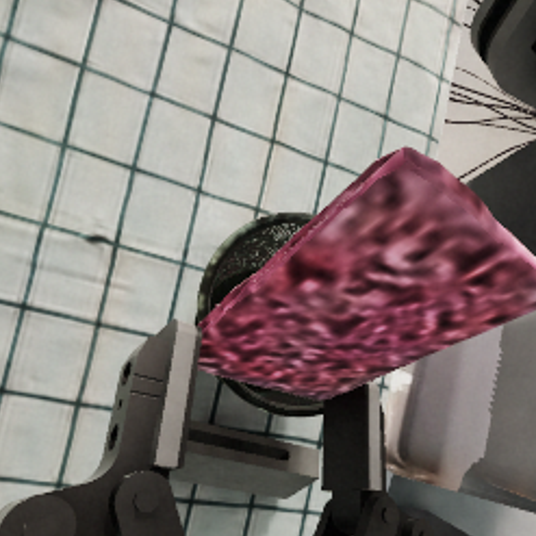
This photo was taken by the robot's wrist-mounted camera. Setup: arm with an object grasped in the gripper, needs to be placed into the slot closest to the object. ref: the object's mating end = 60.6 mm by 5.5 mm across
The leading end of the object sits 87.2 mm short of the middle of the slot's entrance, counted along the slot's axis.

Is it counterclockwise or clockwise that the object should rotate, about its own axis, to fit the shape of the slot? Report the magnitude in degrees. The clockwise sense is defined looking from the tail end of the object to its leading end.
Clockwise, 7°
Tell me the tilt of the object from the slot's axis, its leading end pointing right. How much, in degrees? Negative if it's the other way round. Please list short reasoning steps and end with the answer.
Leading end at (254, 379)
50 mm back along its center line: (356, 318)
If it were straight, that would be at (330, 287)
The difference has a component of 29.7 px right
At about 3.54 px/mm, that's 29.7 / 3.54 = 8.4 mm
Its tail end leans asin(8.4 / 50) = 10° that way, so its leading end points left
Final answer: -10
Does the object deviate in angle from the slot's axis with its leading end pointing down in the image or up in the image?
Up
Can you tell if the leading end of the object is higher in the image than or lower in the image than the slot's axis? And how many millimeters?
Lower, 15.9 mm
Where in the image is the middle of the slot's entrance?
(237, 444)
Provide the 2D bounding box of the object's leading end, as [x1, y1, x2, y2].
[173, 353, 320, 400]
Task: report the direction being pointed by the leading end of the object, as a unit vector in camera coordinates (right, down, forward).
[-0.63, 0.34, 0.70]
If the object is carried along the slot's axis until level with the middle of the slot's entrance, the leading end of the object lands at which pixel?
(185, 464)
